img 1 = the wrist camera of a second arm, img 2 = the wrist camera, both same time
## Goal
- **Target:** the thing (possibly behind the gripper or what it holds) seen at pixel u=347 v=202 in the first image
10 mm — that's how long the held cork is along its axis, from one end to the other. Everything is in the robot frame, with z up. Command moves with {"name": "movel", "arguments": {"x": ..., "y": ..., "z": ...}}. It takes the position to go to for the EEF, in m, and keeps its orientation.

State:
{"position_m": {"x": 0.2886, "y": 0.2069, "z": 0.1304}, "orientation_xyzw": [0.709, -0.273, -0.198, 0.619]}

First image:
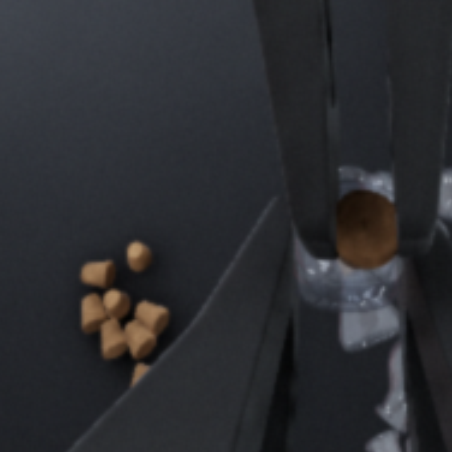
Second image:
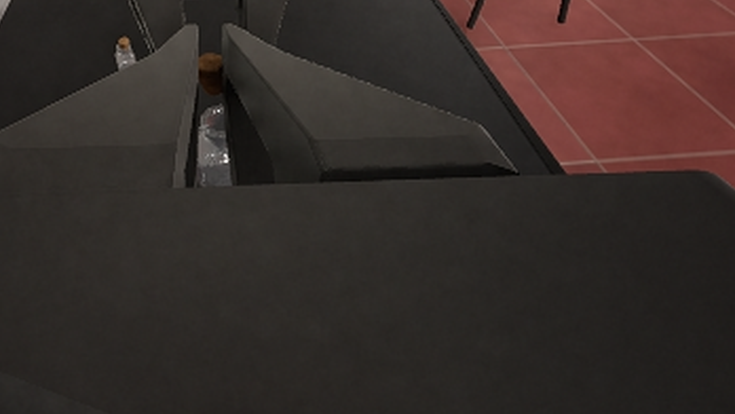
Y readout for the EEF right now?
0.2069
